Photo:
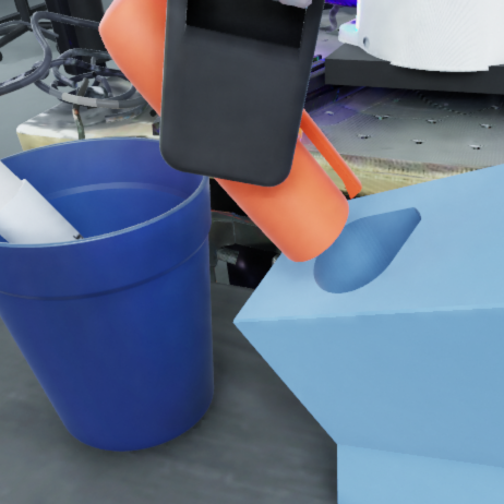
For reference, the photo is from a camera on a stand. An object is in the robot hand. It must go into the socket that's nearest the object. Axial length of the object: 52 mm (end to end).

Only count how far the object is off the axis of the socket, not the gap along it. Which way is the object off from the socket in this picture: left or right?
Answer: left

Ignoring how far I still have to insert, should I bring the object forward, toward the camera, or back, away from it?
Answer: I should bring it forward.

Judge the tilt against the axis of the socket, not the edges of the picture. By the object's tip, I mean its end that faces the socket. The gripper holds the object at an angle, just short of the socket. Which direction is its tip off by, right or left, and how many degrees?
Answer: Right, 7 degrees
